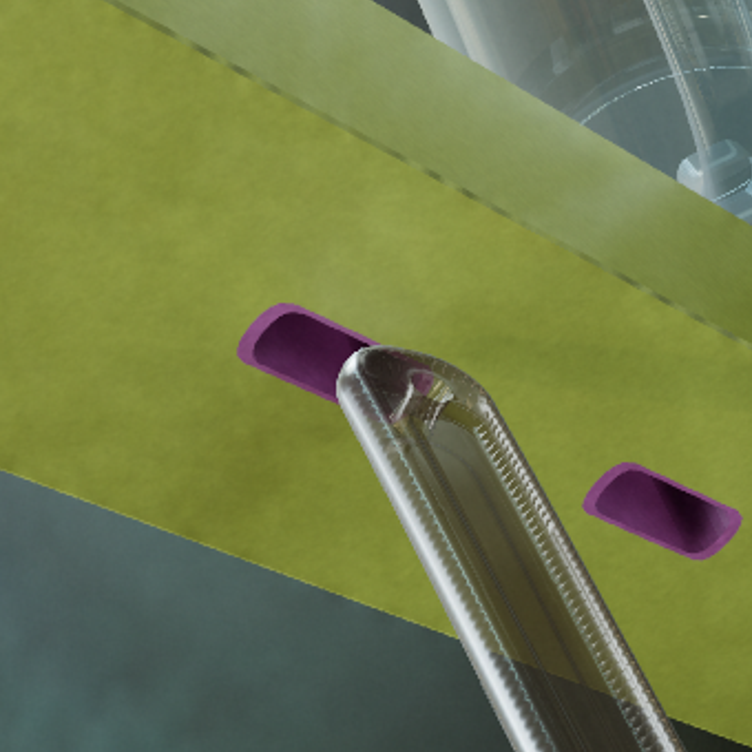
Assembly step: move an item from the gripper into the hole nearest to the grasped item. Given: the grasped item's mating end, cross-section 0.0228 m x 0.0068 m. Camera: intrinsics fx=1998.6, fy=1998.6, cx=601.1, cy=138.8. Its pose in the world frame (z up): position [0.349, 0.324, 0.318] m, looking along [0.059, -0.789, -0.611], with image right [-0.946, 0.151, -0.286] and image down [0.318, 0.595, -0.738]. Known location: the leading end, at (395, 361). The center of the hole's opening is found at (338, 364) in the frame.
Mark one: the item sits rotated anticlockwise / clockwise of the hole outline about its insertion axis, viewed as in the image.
anticlockwise
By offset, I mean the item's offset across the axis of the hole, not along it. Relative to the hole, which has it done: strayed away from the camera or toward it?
toward
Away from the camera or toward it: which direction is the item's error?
Toward the camera.
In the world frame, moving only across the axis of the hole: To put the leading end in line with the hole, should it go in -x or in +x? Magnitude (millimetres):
7.4 mm +x
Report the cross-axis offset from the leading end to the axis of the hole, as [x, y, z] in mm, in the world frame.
[7.4, 1.4, 0.1]
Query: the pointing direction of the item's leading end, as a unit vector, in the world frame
[0.25, -0.97, -0.01]
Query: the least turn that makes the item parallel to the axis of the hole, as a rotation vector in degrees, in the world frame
[0, 0, -4]
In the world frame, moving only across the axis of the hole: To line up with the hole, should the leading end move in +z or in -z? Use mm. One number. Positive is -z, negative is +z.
-0.1
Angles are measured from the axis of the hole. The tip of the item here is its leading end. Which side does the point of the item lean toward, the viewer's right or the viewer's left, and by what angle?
The viewer's left, 4°
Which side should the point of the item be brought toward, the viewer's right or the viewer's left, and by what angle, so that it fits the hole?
The viewer's right, 4°
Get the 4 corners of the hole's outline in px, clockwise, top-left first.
(285, 305), (430, 372), (388, 421), (242, 356)
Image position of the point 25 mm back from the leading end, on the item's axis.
(454, 474)
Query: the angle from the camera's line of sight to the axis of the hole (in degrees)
41
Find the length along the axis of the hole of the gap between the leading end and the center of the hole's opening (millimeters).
4.5
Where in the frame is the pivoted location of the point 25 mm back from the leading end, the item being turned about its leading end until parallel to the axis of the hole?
(442, 482)
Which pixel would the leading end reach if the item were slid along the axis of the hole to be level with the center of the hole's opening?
(388, 342)
